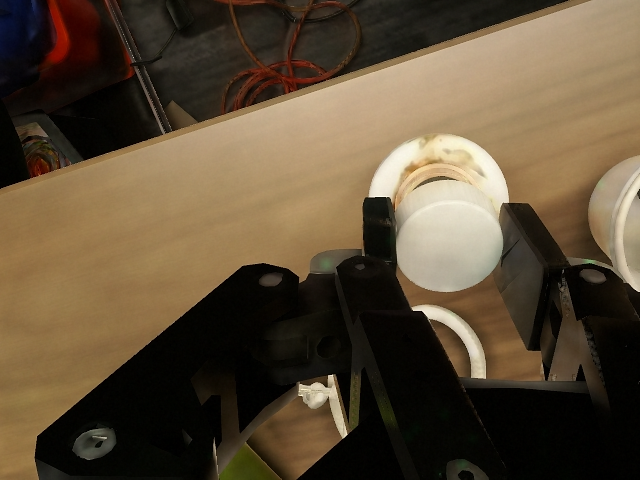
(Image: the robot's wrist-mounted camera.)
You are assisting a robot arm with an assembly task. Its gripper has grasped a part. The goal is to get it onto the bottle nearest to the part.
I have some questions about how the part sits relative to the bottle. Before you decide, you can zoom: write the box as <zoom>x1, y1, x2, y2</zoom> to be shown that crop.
<zoom>370, 140, 530, 300</zoom>
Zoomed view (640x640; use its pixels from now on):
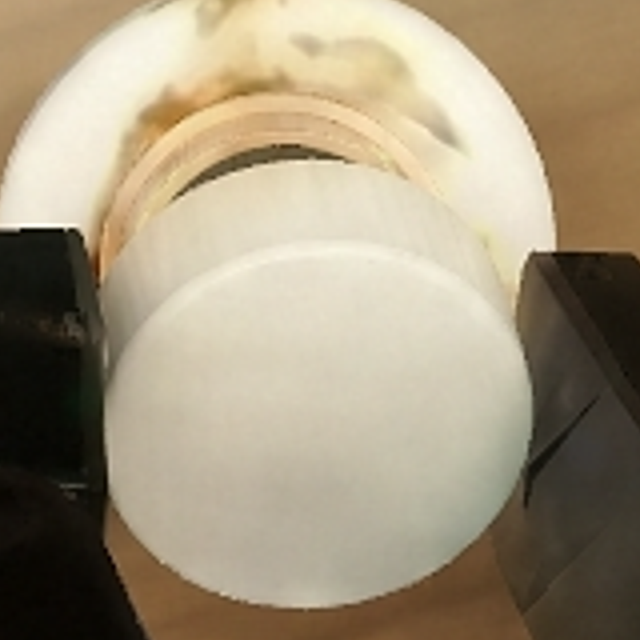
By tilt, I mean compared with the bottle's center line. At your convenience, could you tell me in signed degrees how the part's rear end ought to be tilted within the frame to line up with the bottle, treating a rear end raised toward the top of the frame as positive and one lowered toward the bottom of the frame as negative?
+22°
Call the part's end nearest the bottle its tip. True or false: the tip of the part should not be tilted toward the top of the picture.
True
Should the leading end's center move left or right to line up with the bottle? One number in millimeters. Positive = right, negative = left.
-1
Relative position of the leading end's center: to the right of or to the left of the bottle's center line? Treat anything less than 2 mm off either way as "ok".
ok
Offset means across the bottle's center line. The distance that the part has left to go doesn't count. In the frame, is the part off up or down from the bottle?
down
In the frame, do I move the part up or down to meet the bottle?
up
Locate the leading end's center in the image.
(294, 346)
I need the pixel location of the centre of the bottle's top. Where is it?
(283, 286)
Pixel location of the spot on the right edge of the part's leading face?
(507, 341)
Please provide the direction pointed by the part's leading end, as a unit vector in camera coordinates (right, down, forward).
[0.05, -0.51, 0.86]
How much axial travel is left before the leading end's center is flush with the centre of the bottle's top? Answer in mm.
Unclear when looking along the axis: about 3 to 22 mm. A look from the side would help.
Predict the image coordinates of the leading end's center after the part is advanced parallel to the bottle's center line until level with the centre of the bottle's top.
(289, 330)
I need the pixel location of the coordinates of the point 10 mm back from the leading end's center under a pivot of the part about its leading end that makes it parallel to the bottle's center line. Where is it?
(300, 367)
